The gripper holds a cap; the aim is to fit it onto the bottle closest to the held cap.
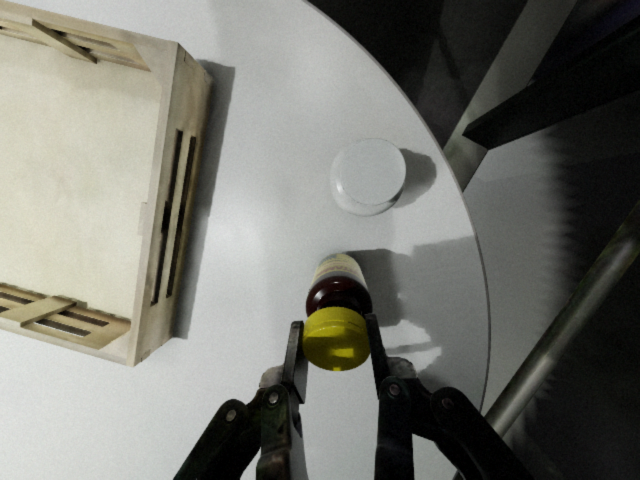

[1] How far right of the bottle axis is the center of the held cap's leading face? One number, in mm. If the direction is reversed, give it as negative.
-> -2

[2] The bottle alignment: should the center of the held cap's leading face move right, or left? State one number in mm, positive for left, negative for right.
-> -2

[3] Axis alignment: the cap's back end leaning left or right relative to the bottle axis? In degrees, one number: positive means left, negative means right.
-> 0

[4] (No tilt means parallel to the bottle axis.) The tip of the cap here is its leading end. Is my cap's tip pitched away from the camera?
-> No.

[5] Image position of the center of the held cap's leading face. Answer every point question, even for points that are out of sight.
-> (335, 330)

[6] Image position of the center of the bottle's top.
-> (339, 322)

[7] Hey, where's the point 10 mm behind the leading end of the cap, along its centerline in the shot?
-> (336, 344)

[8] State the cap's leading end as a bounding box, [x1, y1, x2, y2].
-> [304, 306, 368, 351]

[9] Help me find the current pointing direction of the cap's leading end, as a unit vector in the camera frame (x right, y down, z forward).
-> [0.06, -0.47, 0.88]

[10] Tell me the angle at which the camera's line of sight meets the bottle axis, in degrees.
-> 28 degrees

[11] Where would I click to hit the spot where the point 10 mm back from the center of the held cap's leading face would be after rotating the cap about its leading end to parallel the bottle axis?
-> (335, 339)

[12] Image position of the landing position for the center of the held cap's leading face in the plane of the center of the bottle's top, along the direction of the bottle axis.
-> (336, 322)
